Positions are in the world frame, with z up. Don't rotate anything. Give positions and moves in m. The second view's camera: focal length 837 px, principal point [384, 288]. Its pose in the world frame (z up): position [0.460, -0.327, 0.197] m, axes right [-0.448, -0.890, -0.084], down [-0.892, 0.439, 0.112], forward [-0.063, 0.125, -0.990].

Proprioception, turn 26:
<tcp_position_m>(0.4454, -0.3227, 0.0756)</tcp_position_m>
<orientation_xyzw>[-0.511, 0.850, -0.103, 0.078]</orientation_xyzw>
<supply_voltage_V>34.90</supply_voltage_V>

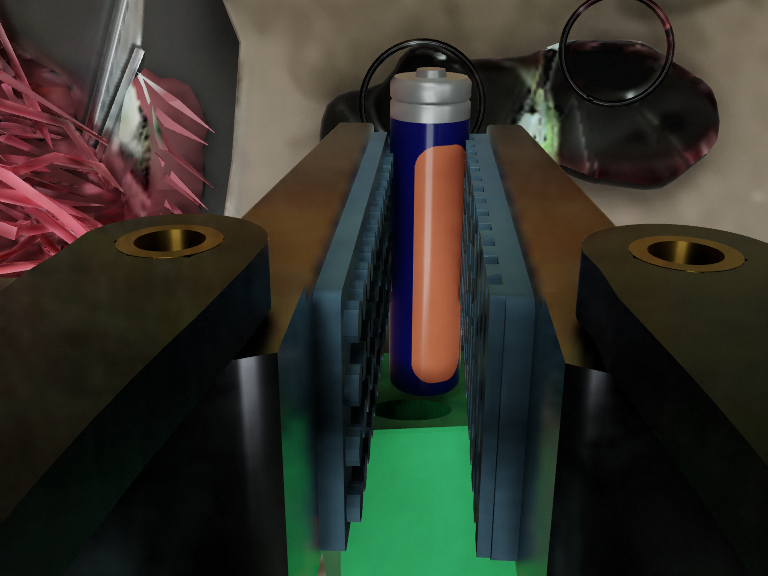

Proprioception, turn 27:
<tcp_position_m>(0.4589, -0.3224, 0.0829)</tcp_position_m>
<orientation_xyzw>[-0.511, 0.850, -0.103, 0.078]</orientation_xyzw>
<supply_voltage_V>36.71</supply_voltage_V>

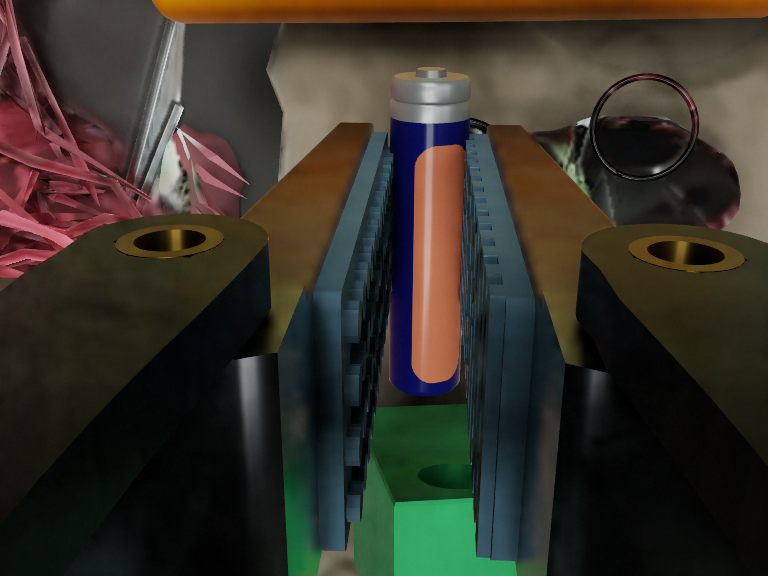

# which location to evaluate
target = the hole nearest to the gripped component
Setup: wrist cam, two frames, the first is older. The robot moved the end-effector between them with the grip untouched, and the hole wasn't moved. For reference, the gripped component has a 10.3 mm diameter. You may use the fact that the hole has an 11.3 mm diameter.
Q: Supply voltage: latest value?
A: 36.71 V
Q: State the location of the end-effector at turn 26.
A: (0.4454, -0.3227, 0.0756)
